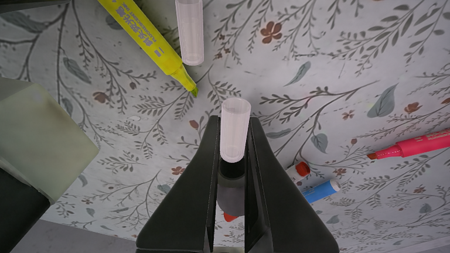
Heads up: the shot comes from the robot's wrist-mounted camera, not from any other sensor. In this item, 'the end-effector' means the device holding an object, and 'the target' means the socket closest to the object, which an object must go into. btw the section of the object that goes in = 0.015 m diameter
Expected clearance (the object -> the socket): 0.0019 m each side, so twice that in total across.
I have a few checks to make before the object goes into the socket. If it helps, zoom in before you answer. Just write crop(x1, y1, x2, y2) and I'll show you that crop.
crop(170, 90, 280, 200)
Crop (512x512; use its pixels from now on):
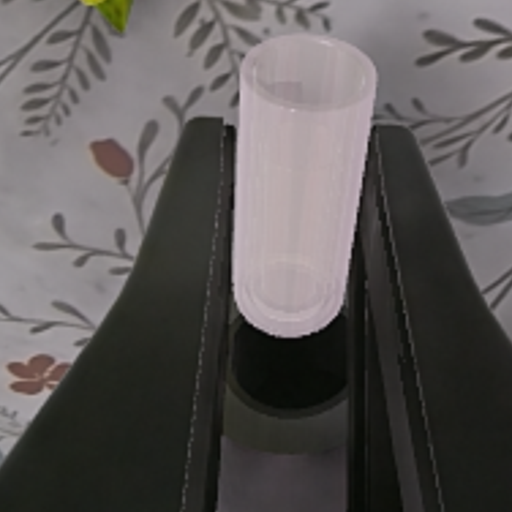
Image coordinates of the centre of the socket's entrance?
(294, 352)
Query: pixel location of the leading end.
(287, 295)
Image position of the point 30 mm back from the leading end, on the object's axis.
(304, 116)
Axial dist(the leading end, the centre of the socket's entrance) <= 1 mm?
No
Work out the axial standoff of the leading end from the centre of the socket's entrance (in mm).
12.5 mm
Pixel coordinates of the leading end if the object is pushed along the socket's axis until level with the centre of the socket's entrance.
(295, 350)
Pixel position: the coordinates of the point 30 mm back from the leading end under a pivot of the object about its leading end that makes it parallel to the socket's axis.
(264, 130)
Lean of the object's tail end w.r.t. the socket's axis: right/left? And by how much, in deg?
Right, 9 deg
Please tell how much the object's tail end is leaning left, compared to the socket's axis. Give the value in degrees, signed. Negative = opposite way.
-9
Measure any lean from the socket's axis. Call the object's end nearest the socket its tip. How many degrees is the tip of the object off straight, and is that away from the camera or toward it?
4°, toward the camera
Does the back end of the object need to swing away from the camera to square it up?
No
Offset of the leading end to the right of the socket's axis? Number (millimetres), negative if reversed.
0.2
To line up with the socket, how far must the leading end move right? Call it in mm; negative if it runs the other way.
-0.2
